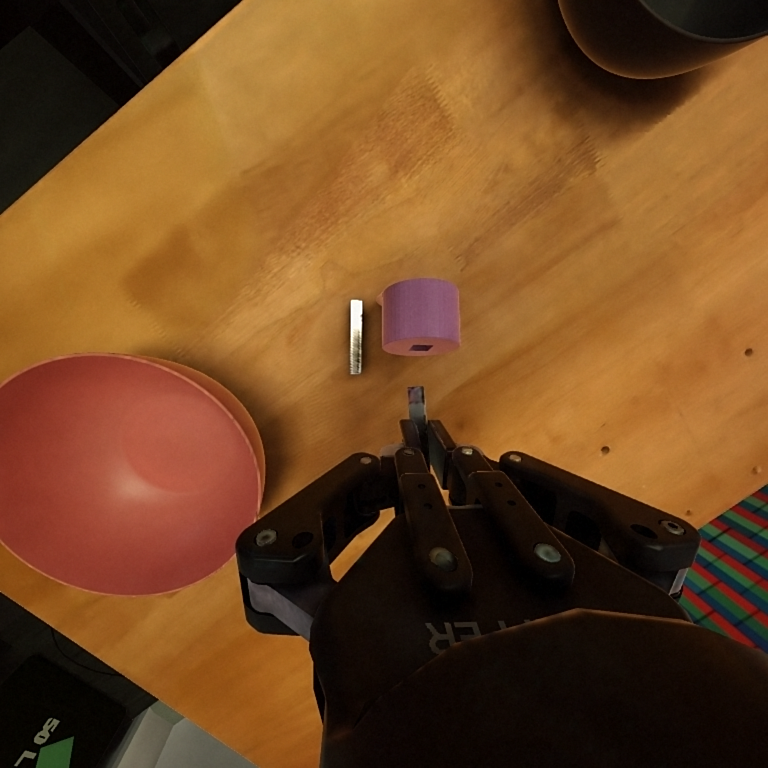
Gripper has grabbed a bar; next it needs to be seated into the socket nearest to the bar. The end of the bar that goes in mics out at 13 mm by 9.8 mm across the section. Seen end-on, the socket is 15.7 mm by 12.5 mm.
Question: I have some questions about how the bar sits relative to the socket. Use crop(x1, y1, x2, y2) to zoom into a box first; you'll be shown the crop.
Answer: crop(350, 310, 500, 460)
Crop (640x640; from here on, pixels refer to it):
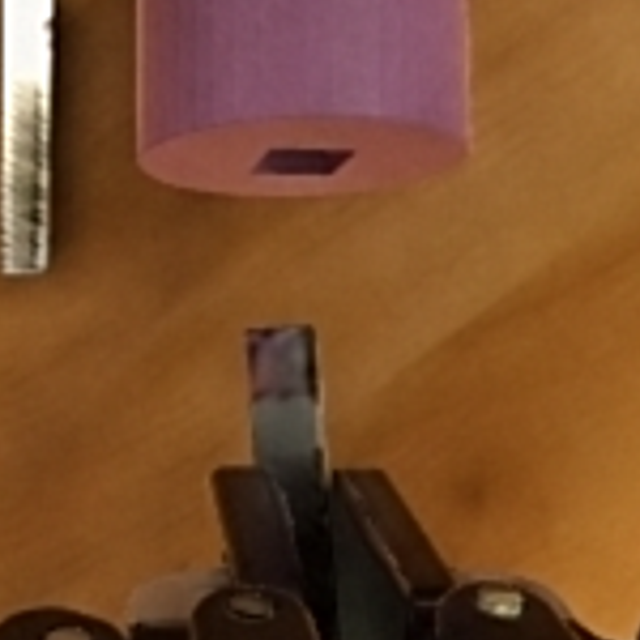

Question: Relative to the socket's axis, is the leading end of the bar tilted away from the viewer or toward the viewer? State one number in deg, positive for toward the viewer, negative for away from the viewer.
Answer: -9

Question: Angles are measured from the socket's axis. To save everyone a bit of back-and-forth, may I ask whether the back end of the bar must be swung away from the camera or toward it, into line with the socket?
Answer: Away

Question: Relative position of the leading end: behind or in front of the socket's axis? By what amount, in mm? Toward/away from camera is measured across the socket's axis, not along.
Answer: Hard to tell from this view: somewhere between 5.0 mm in front and 6.0 mm behind. I'd look again from closer, or from another side.

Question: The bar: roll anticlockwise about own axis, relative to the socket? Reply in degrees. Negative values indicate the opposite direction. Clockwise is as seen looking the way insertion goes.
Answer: 17

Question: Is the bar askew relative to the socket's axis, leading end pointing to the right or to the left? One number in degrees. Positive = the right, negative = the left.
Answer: -2

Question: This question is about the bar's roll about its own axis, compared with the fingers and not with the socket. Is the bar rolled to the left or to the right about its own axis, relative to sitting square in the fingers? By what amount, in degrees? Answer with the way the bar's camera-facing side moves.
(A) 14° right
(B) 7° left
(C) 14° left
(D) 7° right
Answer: C
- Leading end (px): x=283, y=337
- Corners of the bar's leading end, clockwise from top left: x=244, y=328, x=313, y=323, x=319, y=346, x=254, y=350
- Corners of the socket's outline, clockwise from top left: x=270, y=147, x=360, y=150, x=330, y=175, x=247, y=173
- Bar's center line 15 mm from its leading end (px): x=288, y=442
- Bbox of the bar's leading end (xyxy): [244, 323, 319, 350]
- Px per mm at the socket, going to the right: 7.1
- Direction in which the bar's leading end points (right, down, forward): [-0.02, -0.96, 0.27]
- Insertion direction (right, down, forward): [0.00, -0.99, 0.11]
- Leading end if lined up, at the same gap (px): x=305, y=335
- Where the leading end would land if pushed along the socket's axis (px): x=280, y=167
